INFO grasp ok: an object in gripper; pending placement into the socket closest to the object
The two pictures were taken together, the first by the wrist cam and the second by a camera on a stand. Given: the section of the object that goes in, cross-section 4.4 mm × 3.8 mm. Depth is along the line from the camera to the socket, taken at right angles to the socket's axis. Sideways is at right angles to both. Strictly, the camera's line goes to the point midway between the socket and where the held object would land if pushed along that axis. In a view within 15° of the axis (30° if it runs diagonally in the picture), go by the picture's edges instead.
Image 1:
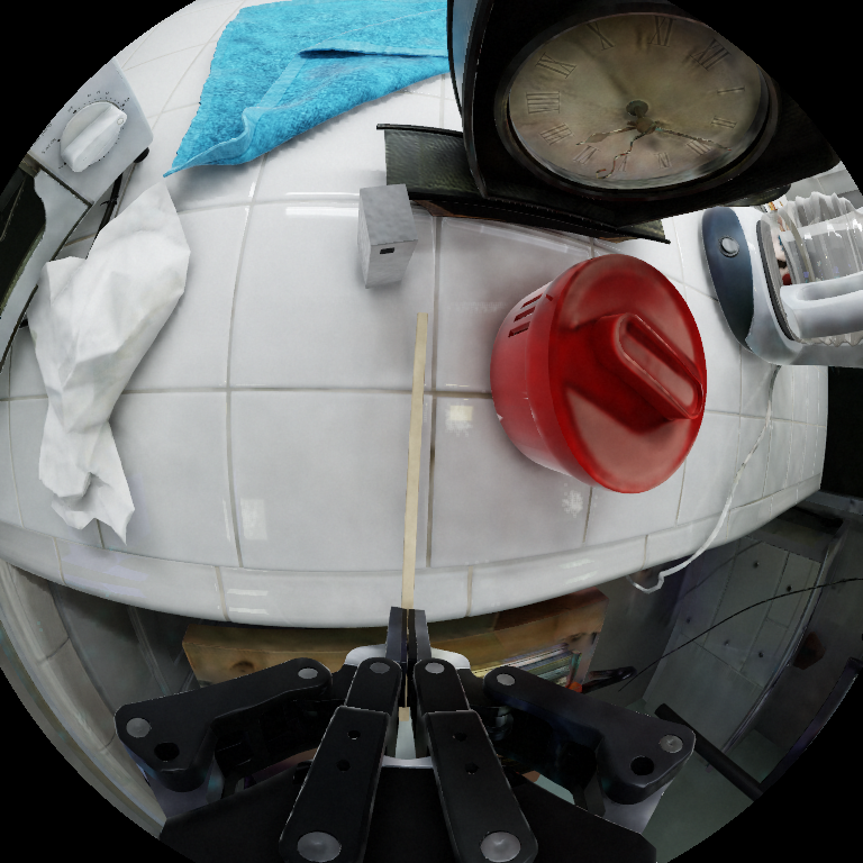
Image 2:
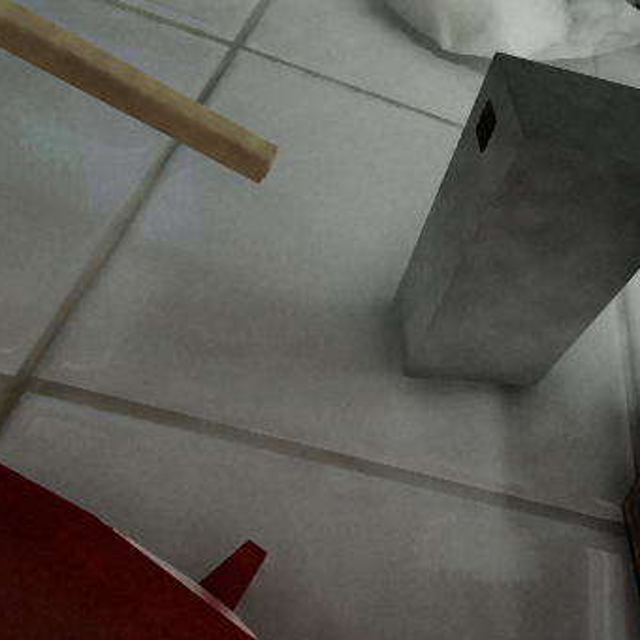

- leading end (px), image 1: (422, 314)
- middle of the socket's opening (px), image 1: (387, 250)
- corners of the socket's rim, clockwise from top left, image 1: (380, 249), (395, 247), (393, 252), (379, 254)
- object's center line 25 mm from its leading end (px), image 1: (419, 372)
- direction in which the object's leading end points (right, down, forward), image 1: [0.05, -0.99, 0.11]
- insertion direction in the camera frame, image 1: [-0.20, -0.97, -0.13]
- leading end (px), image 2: (269, 165)
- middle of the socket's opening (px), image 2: (485, 125)
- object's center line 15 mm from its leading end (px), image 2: (145, 99)
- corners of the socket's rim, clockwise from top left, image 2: (489, 95), (497, 122), (482, 155), (474, 129)
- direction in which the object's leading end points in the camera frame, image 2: [0.87, 0.41, 0.28]
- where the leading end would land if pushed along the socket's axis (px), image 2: (484, 202)
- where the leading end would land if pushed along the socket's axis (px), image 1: (409, 252)

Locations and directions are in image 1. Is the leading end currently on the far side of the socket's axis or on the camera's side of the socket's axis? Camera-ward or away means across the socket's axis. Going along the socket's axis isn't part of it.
far side

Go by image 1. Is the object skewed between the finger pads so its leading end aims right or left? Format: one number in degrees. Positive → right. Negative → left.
0.0

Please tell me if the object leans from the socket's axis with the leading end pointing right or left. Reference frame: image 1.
right

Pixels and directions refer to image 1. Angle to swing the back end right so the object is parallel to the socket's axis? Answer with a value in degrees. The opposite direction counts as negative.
14.5

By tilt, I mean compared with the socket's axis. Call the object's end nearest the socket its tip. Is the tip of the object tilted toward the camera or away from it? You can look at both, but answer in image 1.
away

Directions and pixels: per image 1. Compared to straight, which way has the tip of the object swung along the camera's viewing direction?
Away from the camera

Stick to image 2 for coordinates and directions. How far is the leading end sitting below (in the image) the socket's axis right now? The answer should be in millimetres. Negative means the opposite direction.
9.7
